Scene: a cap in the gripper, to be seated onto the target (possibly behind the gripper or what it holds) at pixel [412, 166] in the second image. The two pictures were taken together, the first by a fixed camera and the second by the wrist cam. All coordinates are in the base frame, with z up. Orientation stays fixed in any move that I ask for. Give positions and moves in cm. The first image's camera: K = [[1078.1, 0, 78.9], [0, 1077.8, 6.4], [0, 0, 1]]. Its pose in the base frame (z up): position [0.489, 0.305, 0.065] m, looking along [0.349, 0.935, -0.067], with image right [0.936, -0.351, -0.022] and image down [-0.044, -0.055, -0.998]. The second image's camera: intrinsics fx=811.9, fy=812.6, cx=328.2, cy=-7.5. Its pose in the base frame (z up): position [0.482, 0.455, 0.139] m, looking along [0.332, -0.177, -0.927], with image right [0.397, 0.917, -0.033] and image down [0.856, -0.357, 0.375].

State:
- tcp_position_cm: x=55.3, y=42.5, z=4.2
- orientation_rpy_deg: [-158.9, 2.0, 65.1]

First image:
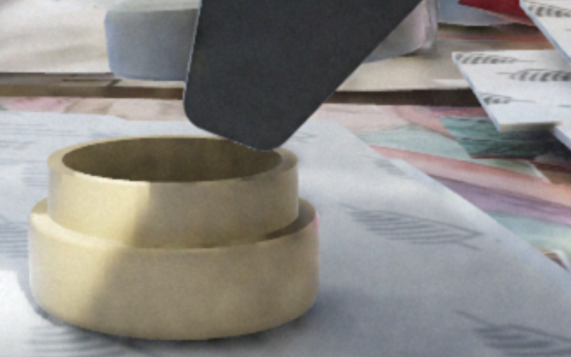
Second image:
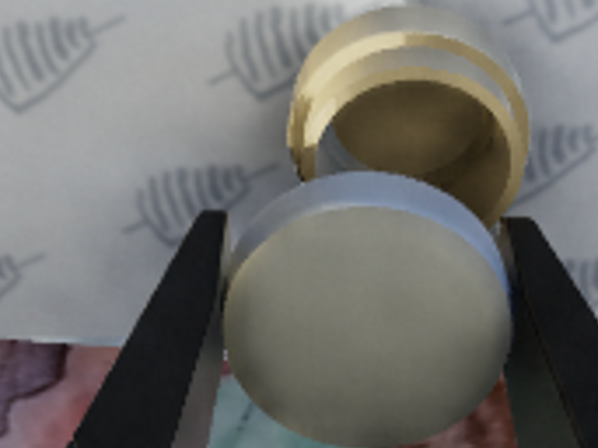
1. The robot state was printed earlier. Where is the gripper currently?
x=55.3, y=42.5, z=4.2
